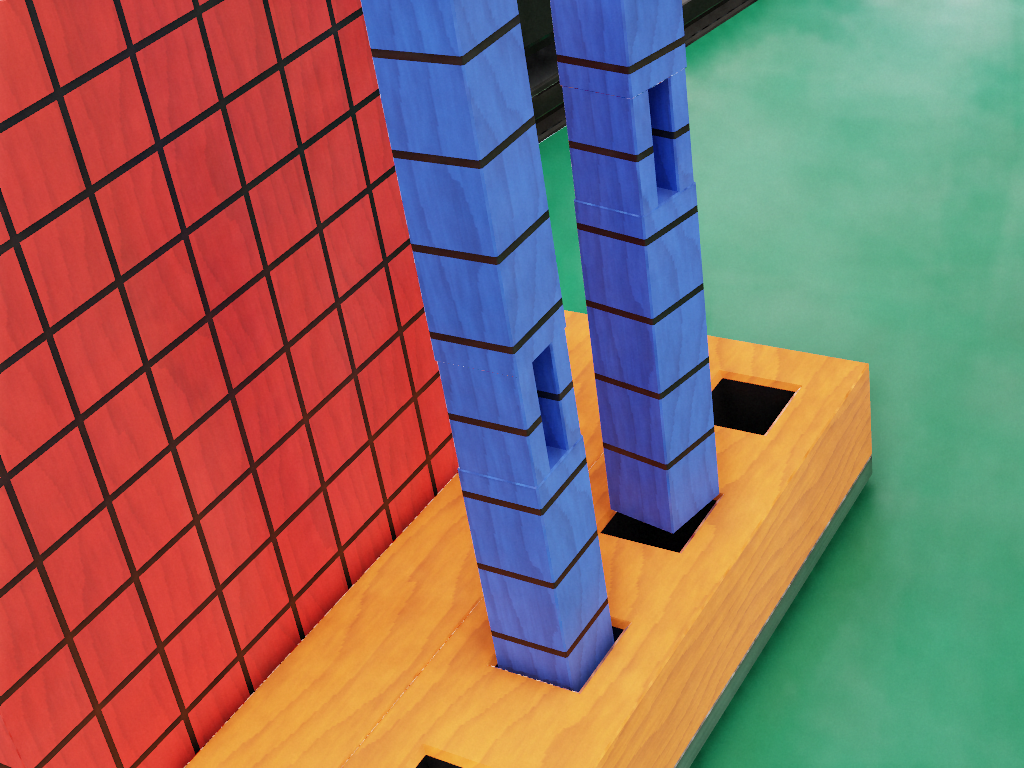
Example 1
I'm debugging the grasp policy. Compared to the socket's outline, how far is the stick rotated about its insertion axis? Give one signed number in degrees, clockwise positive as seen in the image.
10°

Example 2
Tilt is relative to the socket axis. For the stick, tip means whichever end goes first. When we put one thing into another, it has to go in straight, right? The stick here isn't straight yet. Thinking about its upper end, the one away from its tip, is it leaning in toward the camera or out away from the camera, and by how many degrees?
Out away from the camera, 2 degrees.

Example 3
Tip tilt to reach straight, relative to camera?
2° away from the camera.

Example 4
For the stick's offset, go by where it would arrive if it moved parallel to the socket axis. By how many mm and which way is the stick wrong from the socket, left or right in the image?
1.4 mm right

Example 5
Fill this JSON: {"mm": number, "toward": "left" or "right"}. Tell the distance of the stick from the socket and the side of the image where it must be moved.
{"mm": 1.4, "toward": "left"}

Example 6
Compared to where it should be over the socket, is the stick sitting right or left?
right

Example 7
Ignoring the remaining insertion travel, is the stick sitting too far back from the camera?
Yes.

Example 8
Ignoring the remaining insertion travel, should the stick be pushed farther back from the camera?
No.
